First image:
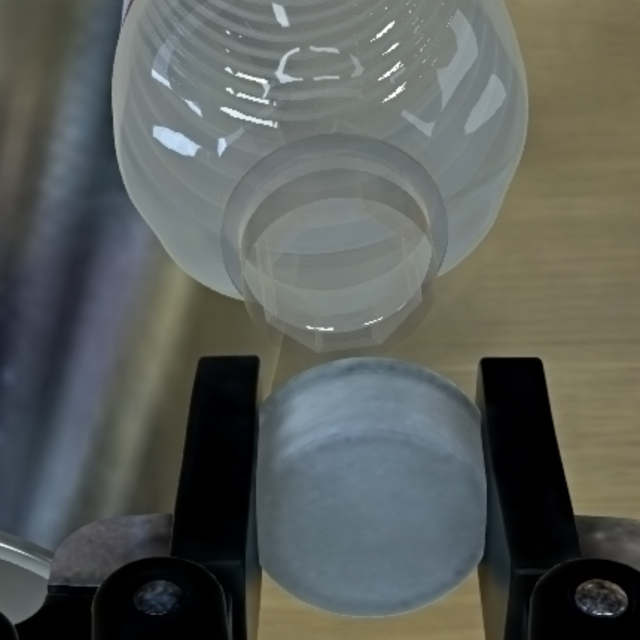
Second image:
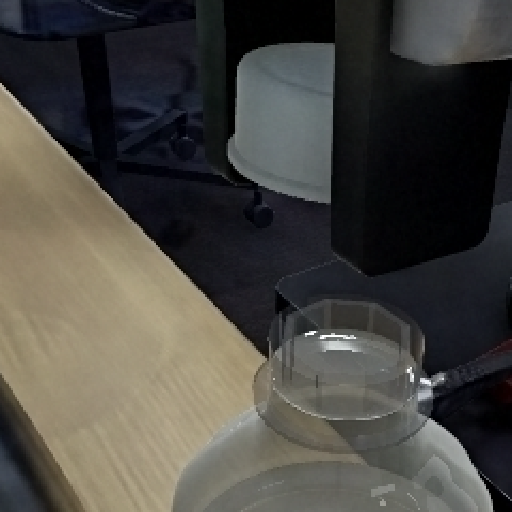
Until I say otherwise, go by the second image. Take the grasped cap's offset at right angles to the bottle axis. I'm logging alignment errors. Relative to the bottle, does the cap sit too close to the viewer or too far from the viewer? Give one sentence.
It sits too close to the viewer.
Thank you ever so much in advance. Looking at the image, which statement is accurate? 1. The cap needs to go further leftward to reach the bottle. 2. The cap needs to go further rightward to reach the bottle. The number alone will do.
2
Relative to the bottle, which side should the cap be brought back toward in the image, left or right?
Right
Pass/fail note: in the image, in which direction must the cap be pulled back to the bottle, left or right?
Right
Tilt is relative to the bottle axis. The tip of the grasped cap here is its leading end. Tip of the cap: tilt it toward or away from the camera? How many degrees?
Away, 5°
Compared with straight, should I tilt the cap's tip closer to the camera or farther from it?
Farther from the camera.
